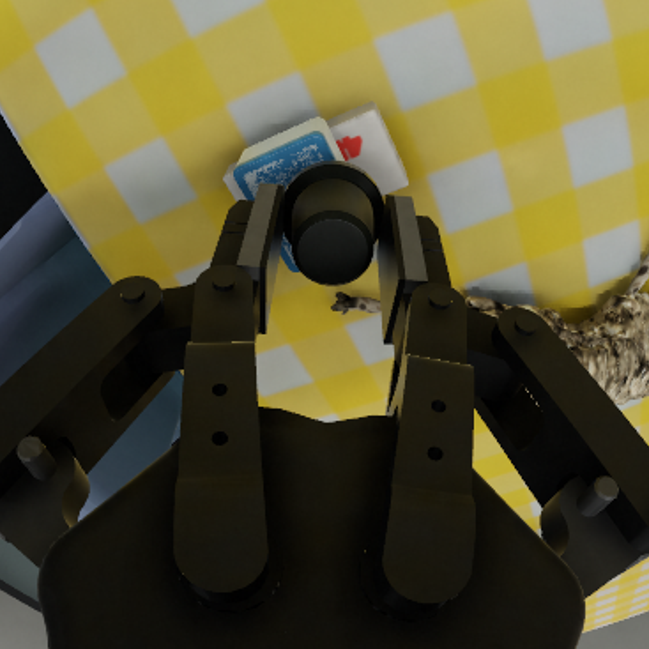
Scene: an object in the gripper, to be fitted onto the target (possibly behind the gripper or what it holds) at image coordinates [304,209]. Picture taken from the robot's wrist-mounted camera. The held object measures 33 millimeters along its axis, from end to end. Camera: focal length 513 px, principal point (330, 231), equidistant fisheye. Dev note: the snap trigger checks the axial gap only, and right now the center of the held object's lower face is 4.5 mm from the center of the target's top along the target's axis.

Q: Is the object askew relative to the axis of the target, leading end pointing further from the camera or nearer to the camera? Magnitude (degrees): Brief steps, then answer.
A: If it were straight, the object would be seen about 28° from end-on
It's seen about 18° from end-on
Its back end leans 28 - 18 = 10° nearer to the camera, so its leading end points further from the camera
Final answer: further, 10°
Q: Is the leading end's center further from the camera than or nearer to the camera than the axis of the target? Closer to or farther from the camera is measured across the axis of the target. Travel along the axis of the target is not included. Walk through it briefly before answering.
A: Leading end at (332, 209), target at (304, 209)
Gap along the axis ≈ 4.5 mm
Pushed straight on, it lands at (332, 202)
Its miss has a component of 9.6 px nearer to the camera
Scale that way ≈ 2.81 px/mm
Offset = 9.6 / 2.81 = 3.4 mm
Final answer: nearer
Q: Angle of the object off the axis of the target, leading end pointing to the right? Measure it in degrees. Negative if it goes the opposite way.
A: 0
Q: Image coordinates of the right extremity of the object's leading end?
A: (382, 213)
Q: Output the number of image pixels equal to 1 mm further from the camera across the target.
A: 2.8
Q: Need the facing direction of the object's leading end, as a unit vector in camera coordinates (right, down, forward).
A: [0.00, -0.36, 0.93]
